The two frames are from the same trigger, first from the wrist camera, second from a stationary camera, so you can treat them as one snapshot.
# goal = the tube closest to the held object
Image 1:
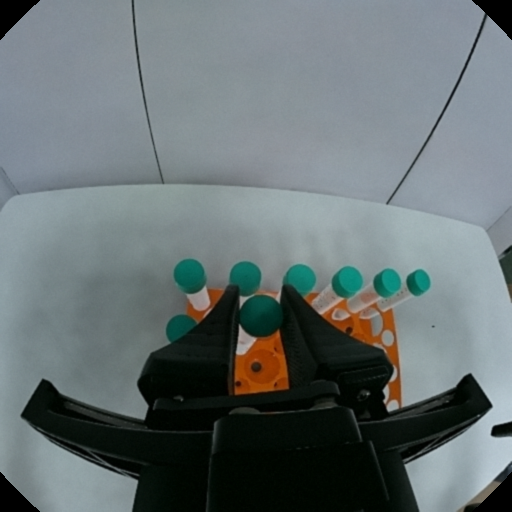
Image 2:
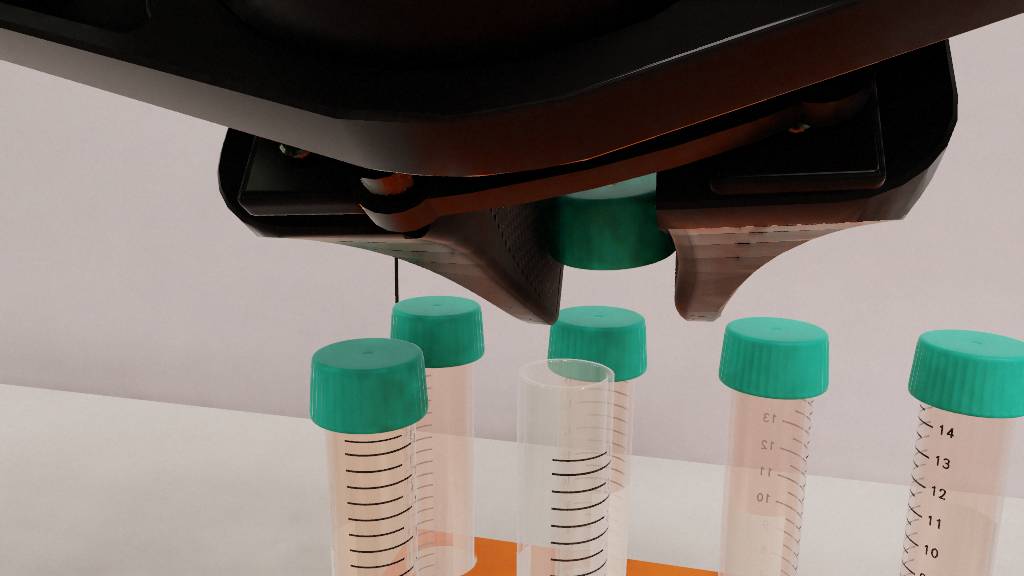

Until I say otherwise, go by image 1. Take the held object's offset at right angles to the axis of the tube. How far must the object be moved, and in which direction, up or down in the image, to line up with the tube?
4.0 mm down
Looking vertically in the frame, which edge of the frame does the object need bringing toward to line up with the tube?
The bottom edge
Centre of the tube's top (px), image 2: [566, 372]
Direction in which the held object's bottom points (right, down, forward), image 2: [0.10, 0.93, 0.36]
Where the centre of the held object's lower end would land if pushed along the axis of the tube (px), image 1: [256, 325]
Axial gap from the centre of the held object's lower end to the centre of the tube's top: 21.2 mm
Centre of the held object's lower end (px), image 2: [613, 248]
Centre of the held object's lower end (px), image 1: [260, 317]
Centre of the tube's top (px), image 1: [244, 331]
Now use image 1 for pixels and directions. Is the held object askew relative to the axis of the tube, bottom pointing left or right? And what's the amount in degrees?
4 degrees right
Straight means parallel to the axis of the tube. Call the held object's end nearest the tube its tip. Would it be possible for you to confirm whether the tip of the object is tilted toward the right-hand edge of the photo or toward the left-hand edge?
It is tilted toward the right-hand edge.
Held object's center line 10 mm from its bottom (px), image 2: [610, 190]
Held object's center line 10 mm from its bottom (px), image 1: [261, 315]
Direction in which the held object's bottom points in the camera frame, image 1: [-0.03, 0.31, 0.95]
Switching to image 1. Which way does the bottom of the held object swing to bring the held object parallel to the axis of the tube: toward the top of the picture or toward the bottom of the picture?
Down
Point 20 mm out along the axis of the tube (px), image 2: [568, 257]
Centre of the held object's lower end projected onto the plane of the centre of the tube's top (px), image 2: [609, 368]
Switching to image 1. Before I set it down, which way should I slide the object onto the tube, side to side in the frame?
Left
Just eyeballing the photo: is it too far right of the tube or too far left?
It's too far right.
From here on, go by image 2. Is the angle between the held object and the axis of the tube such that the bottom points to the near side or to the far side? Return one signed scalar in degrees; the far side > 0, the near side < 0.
+9
